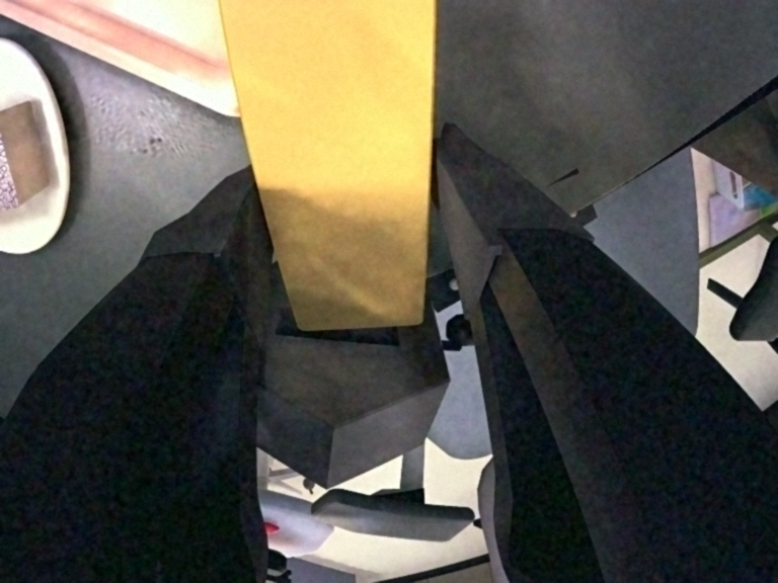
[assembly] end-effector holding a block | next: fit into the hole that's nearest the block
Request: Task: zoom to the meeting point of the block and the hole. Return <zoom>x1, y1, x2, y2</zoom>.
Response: <zoom>150, 0, 590, 440</zoom>
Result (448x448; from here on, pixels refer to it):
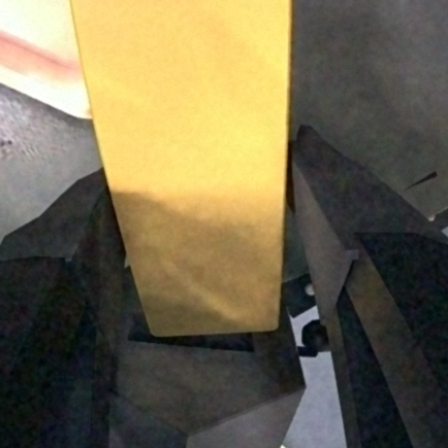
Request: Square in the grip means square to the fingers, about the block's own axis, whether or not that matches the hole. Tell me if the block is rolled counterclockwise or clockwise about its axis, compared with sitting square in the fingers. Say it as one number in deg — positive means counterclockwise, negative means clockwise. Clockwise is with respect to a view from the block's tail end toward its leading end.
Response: -1
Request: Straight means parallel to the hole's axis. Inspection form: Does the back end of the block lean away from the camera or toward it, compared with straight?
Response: The back end leans 12° toward the camera.
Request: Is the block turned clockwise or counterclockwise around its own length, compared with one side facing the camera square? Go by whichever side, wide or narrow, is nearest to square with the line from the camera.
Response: clockwise
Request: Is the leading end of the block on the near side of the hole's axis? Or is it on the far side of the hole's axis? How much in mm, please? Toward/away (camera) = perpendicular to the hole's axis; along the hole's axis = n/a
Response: far side, 0.2 mm
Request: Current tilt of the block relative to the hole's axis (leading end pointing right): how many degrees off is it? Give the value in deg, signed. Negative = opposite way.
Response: 11
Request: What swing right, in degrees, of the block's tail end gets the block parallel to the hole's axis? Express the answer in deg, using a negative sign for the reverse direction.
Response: 11
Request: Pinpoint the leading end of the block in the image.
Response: (214, 317)
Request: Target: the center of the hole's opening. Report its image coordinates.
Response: (191, 331)
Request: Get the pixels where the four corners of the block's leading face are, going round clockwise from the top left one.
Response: (155, 305), (273, 298), (278, 331), (151, 338)
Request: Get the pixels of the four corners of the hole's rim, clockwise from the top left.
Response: (133, 311), (250, 322), (254, 352), (127, 340)
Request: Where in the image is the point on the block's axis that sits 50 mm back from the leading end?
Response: (191, 109)
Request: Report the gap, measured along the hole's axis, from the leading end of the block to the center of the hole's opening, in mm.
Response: 5.0 mm
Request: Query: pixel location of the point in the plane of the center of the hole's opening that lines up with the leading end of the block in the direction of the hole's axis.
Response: (211, 333)
